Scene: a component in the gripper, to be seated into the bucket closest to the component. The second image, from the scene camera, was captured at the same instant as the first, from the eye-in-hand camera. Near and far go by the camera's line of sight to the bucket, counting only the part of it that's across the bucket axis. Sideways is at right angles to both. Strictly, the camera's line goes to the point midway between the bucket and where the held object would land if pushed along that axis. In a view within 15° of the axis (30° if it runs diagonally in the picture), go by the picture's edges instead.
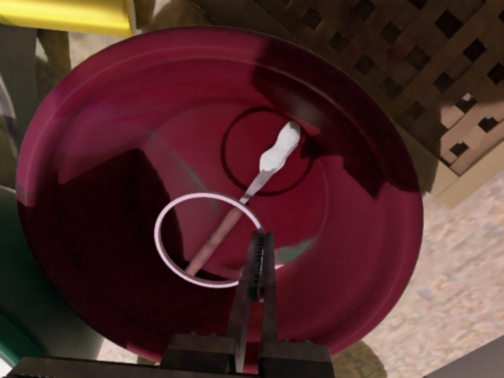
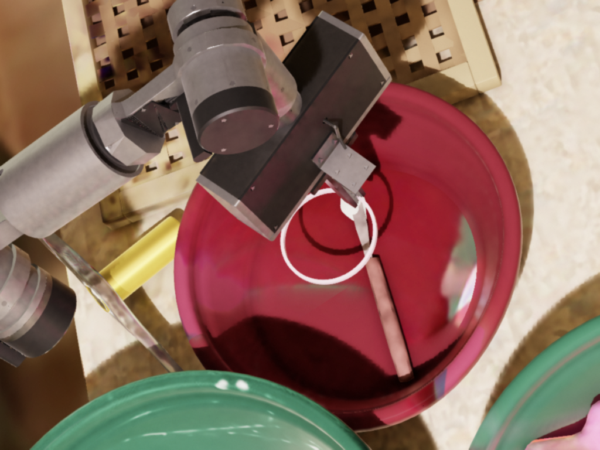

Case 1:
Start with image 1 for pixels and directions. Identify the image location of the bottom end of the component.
[210, 241]
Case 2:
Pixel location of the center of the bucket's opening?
[209, 253]
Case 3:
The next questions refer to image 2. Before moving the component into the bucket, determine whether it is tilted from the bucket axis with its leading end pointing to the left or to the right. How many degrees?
Right, 0.9 degrees
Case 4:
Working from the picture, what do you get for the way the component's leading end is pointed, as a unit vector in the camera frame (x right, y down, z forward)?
[0.33, 0.34, 0.88]
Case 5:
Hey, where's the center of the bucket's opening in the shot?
[340, 249]
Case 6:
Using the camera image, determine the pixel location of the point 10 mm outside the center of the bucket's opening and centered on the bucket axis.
[337, 245]
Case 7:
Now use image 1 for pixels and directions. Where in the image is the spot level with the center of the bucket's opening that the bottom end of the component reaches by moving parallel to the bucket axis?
[211, 238]
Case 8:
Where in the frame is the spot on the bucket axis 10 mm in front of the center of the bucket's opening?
[206, 261]
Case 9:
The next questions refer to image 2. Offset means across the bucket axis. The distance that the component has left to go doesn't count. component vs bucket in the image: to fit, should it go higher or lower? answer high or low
low
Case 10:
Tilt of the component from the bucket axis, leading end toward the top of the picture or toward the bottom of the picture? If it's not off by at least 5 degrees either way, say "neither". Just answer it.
neither
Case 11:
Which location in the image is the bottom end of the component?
[329, 236]
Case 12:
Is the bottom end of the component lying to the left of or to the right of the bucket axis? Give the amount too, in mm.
Left, 8.7 mm
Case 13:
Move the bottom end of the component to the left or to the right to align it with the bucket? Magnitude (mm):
Right, 8.7 mm
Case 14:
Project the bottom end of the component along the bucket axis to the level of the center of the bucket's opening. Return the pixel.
[330, 237]
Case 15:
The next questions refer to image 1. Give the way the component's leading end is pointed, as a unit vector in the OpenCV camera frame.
[0.10, -0.40, 0.91]
